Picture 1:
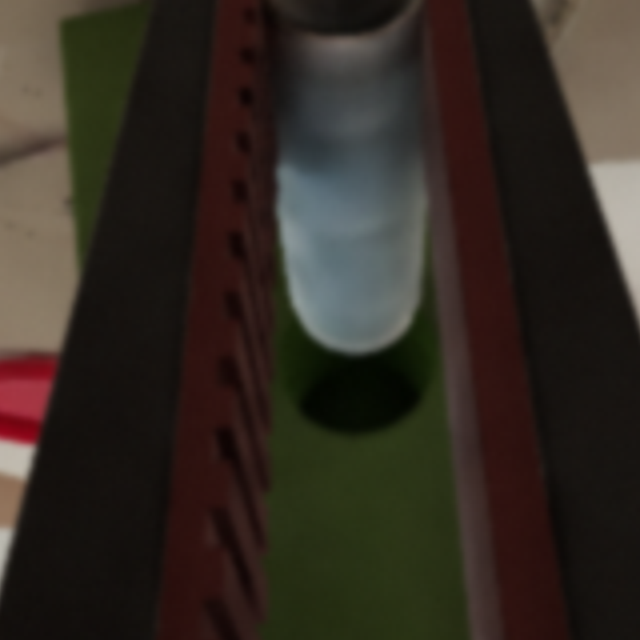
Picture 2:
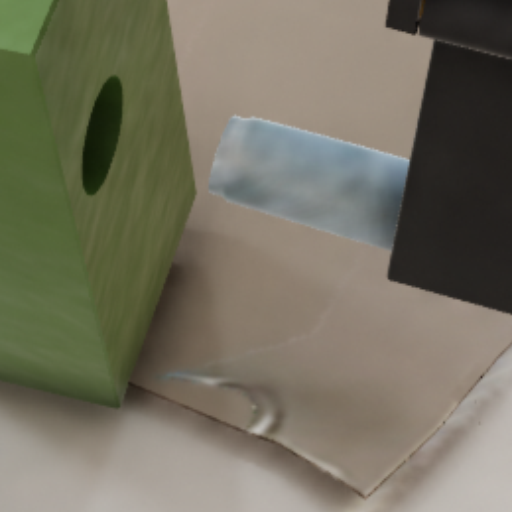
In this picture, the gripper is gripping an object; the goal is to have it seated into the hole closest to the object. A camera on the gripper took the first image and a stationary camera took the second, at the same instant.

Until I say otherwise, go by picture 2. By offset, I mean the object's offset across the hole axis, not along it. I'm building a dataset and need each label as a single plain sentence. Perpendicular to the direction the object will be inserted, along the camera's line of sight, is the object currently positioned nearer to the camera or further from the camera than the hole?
It is positioned nearer to the camera.
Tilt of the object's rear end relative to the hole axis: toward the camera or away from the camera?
Away
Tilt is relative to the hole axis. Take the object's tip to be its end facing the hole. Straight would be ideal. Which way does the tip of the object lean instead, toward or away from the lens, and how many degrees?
Toward the lens, 4°
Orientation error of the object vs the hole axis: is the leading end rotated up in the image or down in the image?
Up
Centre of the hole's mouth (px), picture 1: (357, 354)
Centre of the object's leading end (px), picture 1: (357, 302)
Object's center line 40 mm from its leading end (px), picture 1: (348, 84)
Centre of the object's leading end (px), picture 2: (218, 153)
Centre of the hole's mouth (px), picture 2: (102, 135)
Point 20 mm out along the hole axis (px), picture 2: (210, 157)
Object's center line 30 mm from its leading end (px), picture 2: (386, 201)
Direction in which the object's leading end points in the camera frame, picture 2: [-0.94, -0.27, 0.21]
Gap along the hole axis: 22 mm
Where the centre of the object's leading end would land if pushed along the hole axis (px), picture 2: (101, 129)
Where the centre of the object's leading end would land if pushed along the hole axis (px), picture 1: (360, 366)
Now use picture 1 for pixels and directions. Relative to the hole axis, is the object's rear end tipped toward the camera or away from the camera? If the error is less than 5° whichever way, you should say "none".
Away
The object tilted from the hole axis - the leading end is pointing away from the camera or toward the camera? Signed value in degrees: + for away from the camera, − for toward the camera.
-6
